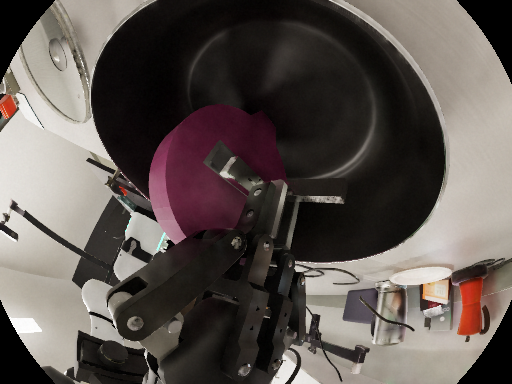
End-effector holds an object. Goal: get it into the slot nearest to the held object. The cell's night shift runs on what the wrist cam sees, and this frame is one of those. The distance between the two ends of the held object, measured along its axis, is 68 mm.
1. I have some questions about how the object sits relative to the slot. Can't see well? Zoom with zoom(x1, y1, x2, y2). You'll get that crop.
zoom(160, 60, 410, 310)
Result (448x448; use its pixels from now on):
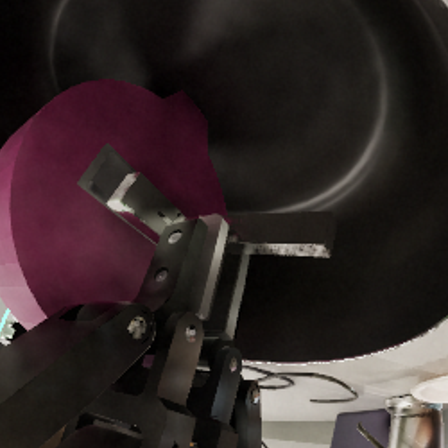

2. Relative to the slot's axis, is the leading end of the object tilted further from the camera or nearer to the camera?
Further

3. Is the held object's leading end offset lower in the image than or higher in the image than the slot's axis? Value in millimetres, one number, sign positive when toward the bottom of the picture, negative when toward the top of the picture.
7.4

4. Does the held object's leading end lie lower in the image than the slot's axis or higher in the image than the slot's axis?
Lower

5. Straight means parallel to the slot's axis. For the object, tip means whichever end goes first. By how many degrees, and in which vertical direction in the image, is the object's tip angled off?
5° up

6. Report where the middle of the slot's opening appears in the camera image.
(151, 216)

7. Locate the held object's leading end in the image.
(163, 232)

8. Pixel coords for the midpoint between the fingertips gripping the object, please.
(213, 233)

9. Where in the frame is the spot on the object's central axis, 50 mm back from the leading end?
(275, 227)

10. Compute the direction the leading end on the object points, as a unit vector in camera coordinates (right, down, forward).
[-0.71, 0.02, 0.70]

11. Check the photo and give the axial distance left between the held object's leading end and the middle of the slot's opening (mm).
4.7 mm

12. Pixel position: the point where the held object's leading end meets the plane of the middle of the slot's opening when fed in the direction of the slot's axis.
(154, 233)

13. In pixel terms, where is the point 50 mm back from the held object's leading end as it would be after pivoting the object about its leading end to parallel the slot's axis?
(278, 211)

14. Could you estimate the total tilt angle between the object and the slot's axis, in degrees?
7°
